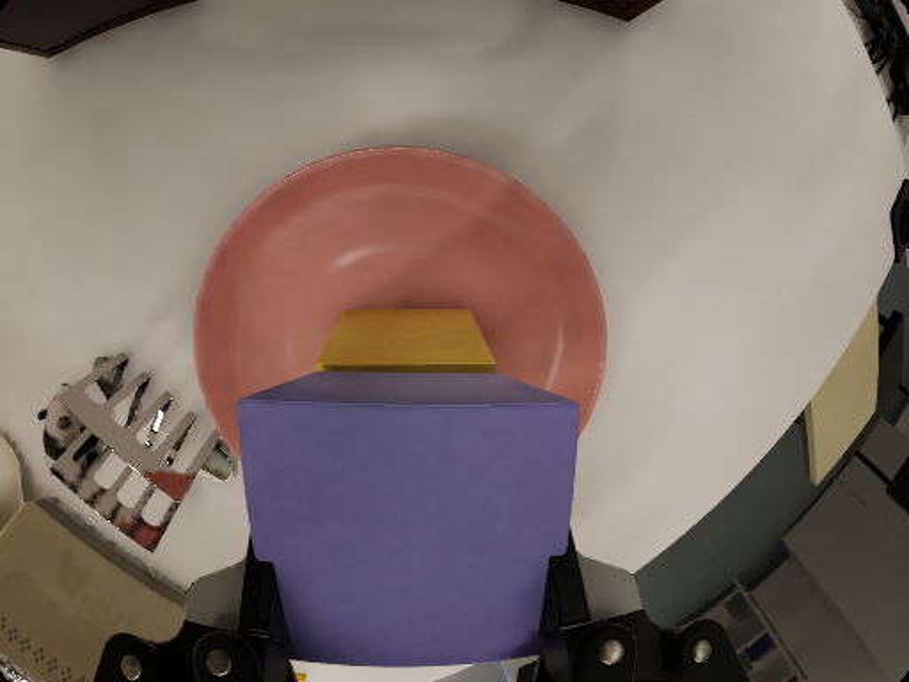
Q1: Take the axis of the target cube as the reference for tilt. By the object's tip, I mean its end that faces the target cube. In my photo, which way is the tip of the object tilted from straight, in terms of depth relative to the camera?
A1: Away from the camera
